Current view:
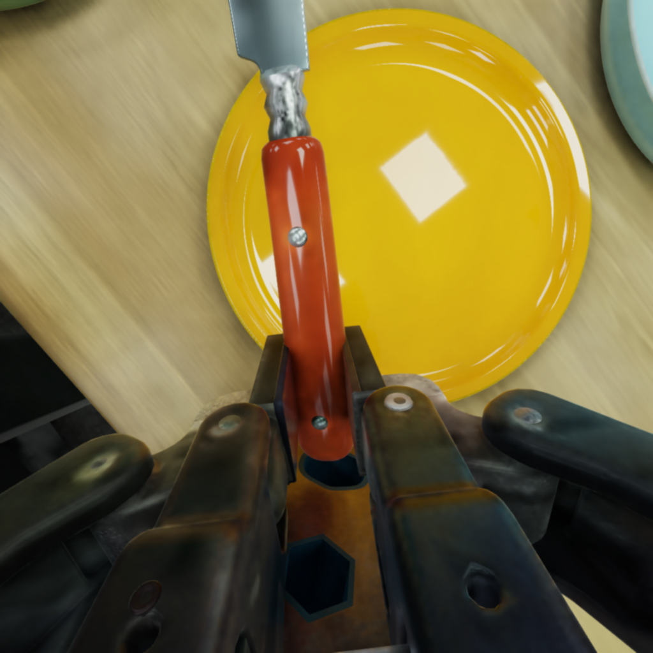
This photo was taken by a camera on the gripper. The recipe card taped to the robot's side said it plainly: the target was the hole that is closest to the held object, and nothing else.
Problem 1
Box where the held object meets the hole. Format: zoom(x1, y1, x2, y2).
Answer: zoom(120, 300, 430, 610)
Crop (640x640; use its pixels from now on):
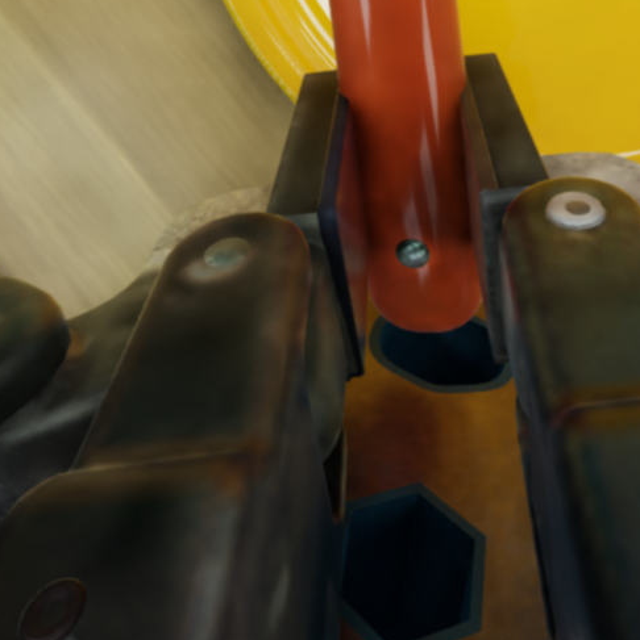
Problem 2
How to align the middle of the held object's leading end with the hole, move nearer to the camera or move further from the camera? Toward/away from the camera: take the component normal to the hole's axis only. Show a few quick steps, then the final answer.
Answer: Leading end at (432, 321), hole at (442, 345)
Gap along the axis ≈ 6.4 mm
Pushed straight in, it lands at (426, 355)
Its miss has a component of 13.3 px nearer to the camera
Scale that way ≈ 4.53 px/mm
Offset = 13.3 / 4.53 = 2.9 mm
Answer: further
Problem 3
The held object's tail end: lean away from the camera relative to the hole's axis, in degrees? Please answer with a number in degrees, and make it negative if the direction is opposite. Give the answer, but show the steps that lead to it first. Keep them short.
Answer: If it were straight, the held object would be seen about 52° from end-on
It's seen about 49° from end-on
Its tail end leans 52 - 49 = 3° nearer to the camera, so its leading end points further from the camera
Answer: -3
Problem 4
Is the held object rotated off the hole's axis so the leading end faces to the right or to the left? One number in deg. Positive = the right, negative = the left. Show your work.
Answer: Leading end at (432, 321)
30 mm back along its center line: (409, 143)
If it were straight, that would be at (459, 140)
The difference has a component of 48.4 px to the left
At about 7.26 px/mm, that's 48.4 / 7.26 = 6.7 mm
Its tail end leans asin(6.7 / 30) = 13° that way, so its leading end points to the right
Answer: 13
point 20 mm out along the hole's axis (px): (460, 235)
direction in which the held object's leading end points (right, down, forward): [0.10, 0.94, 0.32]
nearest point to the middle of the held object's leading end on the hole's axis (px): (448, 311)
